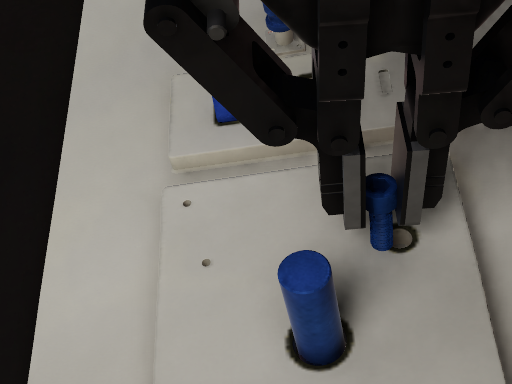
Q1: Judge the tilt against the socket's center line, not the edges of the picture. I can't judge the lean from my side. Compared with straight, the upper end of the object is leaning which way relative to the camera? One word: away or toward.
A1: away

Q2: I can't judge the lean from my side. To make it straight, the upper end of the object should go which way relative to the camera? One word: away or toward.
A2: toward

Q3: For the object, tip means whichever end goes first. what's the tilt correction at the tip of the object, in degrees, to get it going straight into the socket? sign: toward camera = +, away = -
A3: -7°

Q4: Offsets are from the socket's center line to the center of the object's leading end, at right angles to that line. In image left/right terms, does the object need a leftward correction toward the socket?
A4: No

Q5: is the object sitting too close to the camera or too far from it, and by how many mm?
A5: too close to the camera, 2.4 mm

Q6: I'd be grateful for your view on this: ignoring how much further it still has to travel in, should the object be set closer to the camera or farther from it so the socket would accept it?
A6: farther
